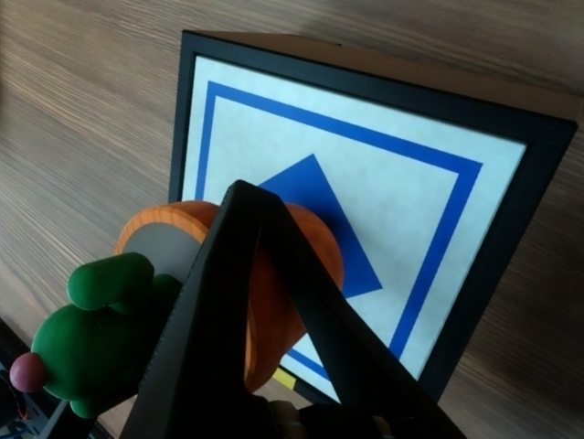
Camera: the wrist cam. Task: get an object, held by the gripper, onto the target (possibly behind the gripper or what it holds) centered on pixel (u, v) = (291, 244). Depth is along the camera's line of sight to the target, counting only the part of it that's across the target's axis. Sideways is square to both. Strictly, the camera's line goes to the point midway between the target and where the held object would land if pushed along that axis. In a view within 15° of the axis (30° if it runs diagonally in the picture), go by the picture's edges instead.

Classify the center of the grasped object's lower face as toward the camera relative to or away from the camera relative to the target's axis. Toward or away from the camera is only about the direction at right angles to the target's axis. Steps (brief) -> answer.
Leading end at [289, 262], target at [291, 244]
Gap along the axis ≈ 14.4 mm
Pushed straight on, it lands at [308, 249]
Its miss has a component of 11.0 px toward the camera
Scale that way ≈ 2.06 px/mm
Offset = 11.0 / 2.06 = 5.3 mm
So: toward
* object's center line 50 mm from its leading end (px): [187, 305]
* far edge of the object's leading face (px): [252, 286]
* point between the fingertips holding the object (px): [197, 244]
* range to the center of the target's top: 17.7 cm
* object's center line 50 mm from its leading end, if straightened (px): [197, 326]
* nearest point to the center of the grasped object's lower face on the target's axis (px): [272, 256]
